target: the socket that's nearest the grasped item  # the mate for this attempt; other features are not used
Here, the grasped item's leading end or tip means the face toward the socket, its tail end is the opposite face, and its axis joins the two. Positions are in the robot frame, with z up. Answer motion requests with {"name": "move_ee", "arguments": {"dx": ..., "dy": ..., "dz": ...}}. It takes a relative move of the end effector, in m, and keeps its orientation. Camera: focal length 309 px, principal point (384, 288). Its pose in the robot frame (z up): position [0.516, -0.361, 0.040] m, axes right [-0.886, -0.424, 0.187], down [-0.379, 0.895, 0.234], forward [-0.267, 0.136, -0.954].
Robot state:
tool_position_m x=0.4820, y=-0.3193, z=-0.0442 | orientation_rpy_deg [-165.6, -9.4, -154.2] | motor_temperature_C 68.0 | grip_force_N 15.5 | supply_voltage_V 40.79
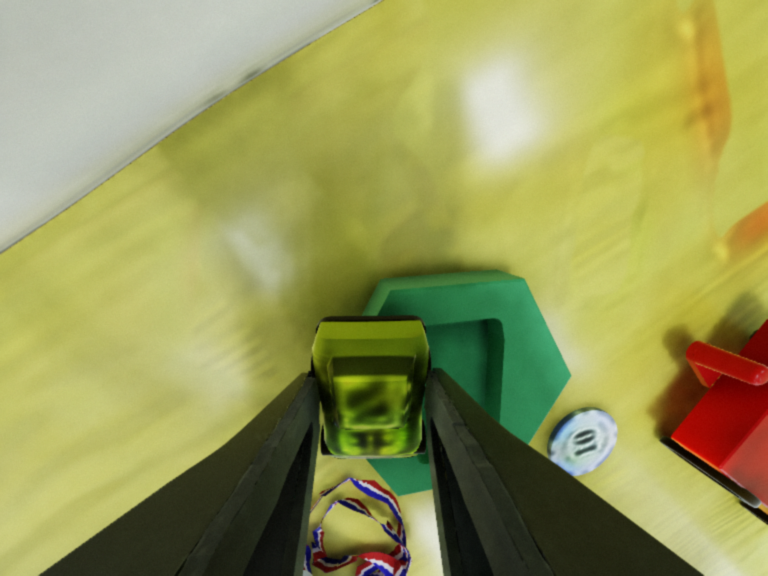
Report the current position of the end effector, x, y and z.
x=0.4820, y=-0.3193, z=-0.0442
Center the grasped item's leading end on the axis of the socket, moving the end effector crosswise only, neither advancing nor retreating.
{"name": "move_ee", "arguments": {"dx": -0.0362, "dy": -0.0050, "dz": 0.0000}}
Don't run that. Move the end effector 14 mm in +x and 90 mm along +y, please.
{"name": "move_ee", "arguments": {"dx": 0.0140, "dy": 0.0900, "dz": 0.0000}}
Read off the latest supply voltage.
40.79 V
